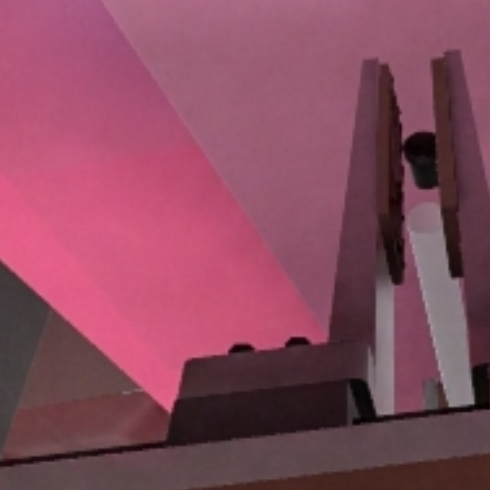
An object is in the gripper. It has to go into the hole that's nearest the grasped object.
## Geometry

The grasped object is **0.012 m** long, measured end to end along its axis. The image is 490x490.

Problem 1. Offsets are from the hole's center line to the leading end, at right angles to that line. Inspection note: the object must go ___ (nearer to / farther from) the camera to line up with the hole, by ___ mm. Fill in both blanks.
Nearer to, 2.2 mm

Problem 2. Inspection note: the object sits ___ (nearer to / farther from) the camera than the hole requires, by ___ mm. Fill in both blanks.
Farther from, 2.2 mm

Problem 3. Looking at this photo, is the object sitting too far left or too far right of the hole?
It's sitting too far right.

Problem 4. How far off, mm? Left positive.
-2.1 mm
